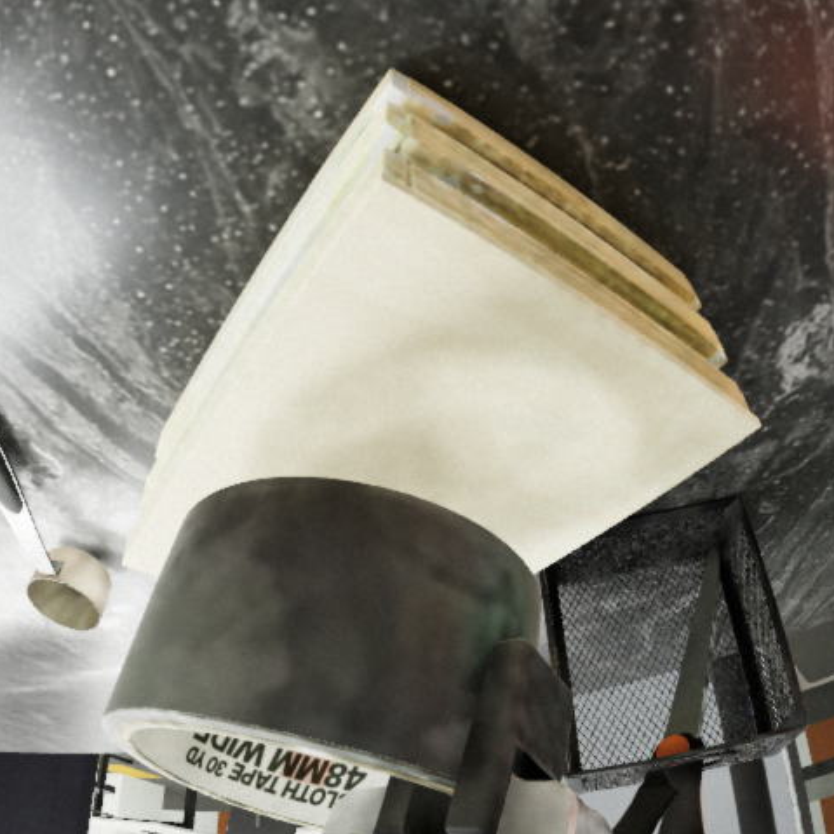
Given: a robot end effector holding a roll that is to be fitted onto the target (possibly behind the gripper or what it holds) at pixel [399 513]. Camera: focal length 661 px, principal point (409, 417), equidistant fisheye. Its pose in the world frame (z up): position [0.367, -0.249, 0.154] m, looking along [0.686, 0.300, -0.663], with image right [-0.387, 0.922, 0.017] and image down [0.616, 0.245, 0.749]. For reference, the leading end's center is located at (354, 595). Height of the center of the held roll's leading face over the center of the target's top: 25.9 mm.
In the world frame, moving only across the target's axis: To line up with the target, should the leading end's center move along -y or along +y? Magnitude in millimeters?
+y, 11.4 mm
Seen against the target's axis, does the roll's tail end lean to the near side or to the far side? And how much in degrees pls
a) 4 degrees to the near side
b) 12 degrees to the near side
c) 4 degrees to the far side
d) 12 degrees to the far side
a
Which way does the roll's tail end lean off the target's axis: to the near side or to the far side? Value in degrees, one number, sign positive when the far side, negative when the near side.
-4
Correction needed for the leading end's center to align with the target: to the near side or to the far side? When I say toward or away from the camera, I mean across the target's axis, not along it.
far side
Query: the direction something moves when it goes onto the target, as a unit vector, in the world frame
[0.00, 0.00, -1.00]
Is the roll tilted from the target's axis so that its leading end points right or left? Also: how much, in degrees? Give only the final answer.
right, 11 degrees
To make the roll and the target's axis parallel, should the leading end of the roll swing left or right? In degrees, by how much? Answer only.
left, 11 degrees
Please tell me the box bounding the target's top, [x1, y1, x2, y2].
[119, 171, 763, 648]
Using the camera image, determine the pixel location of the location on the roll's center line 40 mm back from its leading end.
(315, 755)
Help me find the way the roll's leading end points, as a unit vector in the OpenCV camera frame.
[0.16, -0.69, 0.70]
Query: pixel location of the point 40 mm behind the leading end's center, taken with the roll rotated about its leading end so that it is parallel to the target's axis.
(351, 762)
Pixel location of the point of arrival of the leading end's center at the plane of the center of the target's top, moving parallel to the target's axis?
(357, 505)
